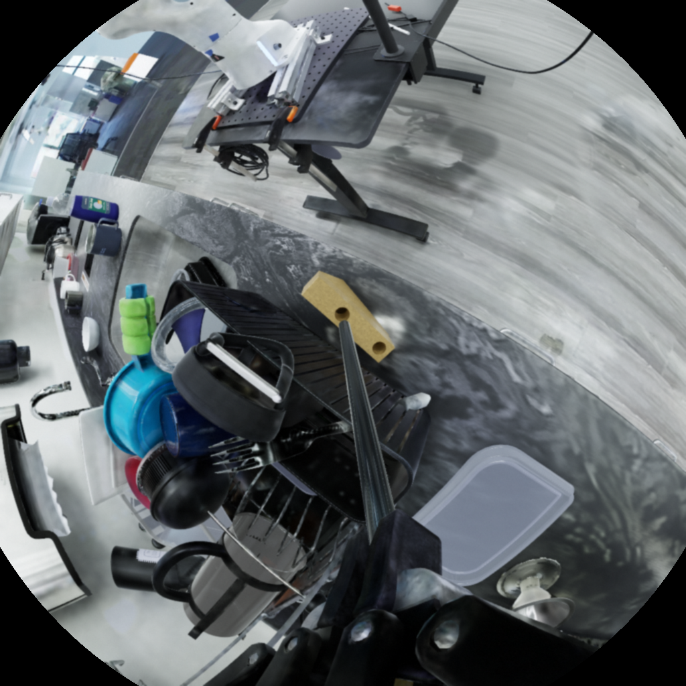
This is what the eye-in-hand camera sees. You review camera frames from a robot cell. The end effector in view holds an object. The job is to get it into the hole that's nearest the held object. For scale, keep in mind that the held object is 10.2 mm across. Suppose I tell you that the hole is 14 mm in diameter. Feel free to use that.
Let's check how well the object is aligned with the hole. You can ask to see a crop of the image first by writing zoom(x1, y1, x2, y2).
zoom(300, 270, 400, 370)
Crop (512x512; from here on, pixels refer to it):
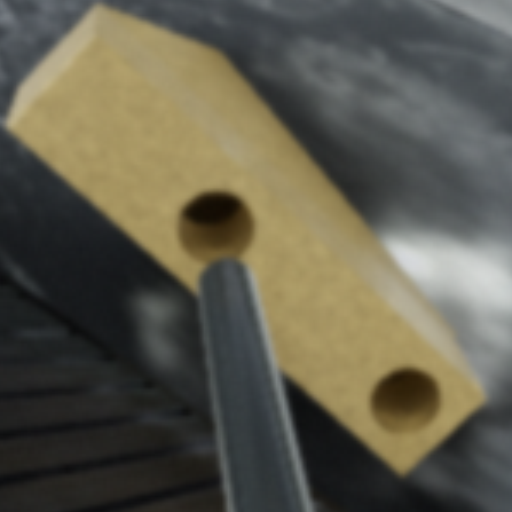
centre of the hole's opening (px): [215, 228]
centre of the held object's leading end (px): [226, 285]
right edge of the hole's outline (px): [254, 220]
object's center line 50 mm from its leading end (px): [250, 407]
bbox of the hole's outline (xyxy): [176, 191, 254, 264]
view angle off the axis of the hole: 18 degrees
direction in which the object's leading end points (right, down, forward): [-0.06, -0.40, 0.91]
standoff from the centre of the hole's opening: 11.3 mm
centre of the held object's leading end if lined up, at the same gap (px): [219, 248]
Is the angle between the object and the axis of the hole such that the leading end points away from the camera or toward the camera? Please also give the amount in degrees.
0 degrees
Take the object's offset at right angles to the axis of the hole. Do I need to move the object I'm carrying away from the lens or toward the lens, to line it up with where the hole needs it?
I need to move it toward the lens.
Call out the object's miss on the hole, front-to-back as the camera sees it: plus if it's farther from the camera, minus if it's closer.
+6.9 mm
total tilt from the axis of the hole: 0 degrees
